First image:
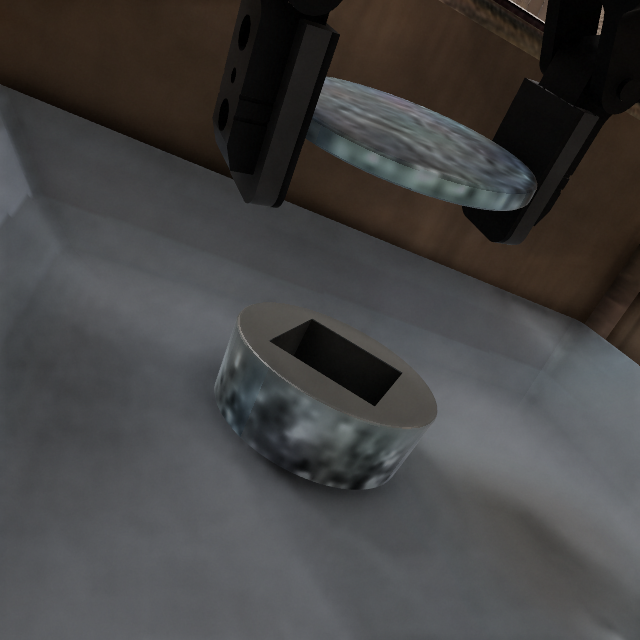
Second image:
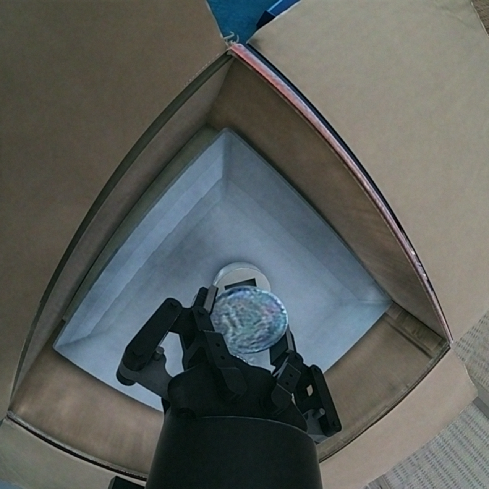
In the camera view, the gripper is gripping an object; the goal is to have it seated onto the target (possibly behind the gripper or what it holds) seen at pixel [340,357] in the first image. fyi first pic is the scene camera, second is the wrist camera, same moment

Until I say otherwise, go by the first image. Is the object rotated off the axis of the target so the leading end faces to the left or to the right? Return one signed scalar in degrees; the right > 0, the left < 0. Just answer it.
4

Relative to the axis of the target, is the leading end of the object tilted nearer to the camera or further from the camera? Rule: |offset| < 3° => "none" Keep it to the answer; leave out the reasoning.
further

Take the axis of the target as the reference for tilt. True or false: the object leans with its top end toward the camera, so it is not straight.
True

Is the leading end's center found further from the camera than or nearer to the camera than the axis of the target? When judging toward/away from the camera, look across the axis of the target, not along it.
nearer

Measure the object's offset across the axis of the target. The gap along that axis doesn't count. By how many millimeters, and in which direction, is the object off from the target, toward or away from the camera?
5 mm toward the camera

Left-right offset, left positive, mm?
11 mm
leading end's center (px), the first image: [401, 146]
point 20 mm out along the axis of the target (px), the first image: [373, 295]
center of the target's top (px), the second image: [242, 295]
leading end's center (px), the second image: [246, 321]
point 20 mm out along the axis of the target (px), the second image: [247, 305]
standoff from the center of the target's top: 57 mm
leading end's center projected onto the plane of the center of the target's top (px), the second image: [234, 289]
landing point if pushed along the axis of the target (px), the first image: [302, 345]

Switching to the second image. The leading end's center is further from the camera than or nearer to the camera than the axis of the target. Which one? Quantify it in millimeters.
nearer, 10 mm
